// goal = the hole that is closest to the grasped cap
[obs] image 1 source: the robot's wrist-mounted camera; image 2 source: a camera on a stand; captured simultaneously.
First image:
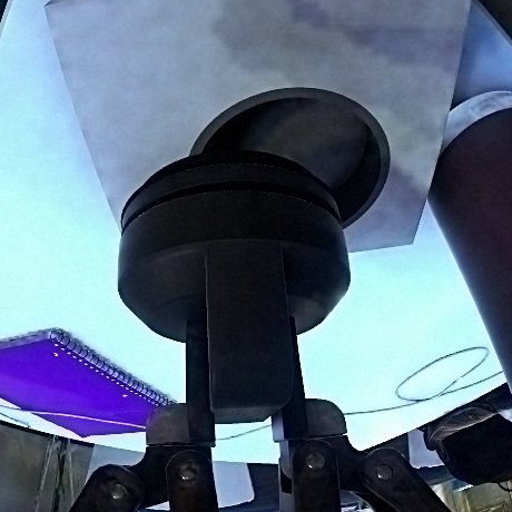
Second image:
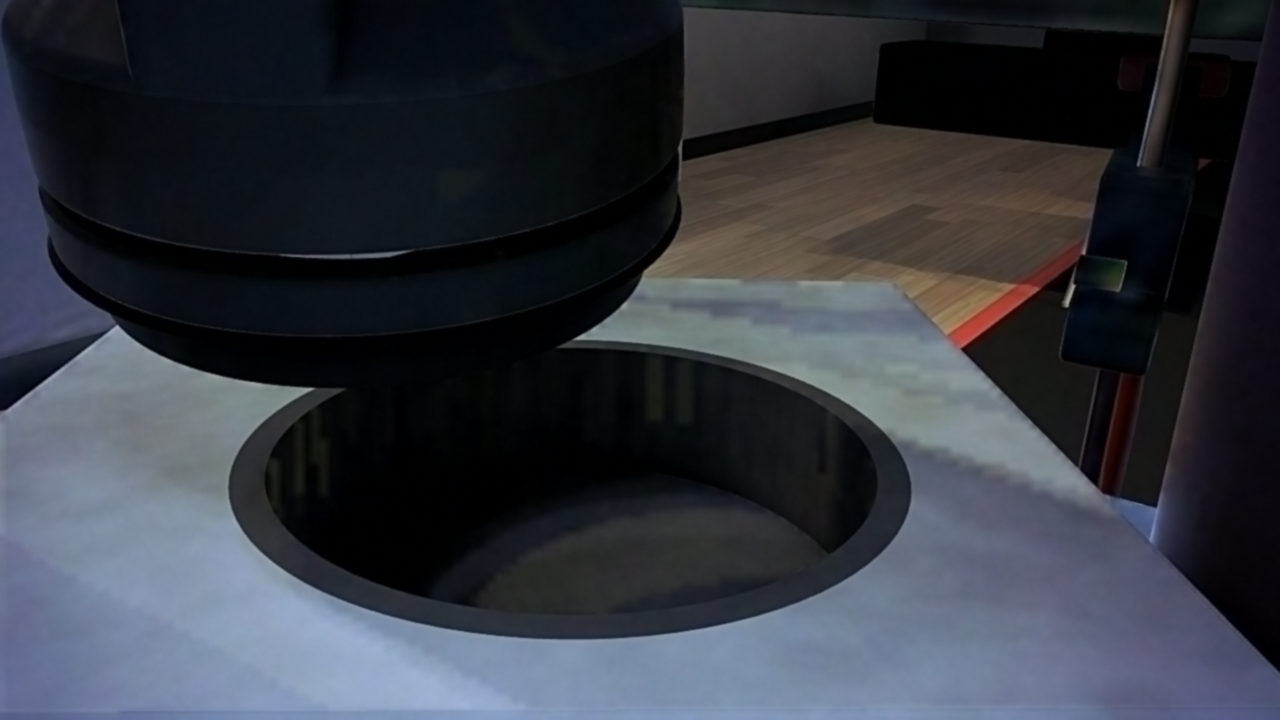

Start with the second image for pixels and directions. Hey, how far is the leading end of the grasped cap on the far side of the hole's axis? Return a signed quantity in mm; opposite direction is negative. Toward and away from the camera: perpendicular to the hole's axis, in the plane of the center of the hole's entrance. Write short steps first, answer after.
The second image: leading end at [386, 247], hole at [576, 446]
The first image: leading end at [230, 213], hole at [290, 179]
Let g be the gap along the axis, d the offset away from the second image's camera, and s the offset to the right in the second image
s ≈ -24.8 mm
In the second image it looks 26.3 mm out along the axis: 0.91 g + 0.42 d + 0.04 s = 26.3
In the first image it looks 7.3 mm out along the axis: 0.67 g - 0.74 d + 0.05 s = 7.3
Solving: g = 24.9 mm, d = 11.0 mm
=> 11.0
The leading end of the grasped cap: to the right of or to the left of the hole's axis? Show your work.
Leading end at [386, 247], hole at [576, 446]
Gap along the axis ≈ 25.0 mm
Pushed straight in, it lands at [395, 419]
Its miss has a component of 181.1 px left
Scale that way ≈ 7.29 px/mm
Offset = 181.1 / 7.29 = 24.8 mm
=> Left
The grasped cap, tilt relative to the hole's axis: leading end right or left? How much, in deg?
2° right
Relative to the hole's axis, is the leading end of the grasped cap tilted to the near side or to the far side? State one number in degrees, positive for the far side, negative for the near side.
11
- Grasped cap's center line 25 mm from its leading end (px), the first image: [234, 275]
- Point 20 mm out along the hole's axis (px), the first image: [297, 213]
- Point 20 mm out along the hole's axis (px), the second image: [579, 305]
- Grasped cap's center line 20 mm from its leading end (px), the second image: [372, 100]
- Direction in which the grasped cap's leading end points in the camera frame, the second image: [-0.03, 0.85, 0.52]
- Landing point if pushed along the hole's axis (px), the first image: [227, 170]
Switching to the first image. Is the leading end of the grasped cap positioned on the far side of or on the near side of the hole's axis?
Near side
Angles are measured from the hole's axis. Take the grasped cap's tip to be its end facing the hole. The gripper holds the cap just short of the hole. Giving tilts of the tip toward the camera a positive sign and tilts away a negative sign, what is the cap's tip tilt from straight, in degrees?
+11°
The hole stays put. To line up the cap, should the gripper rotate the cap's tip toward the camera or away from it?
Rotate the tip 11° away from the camera.
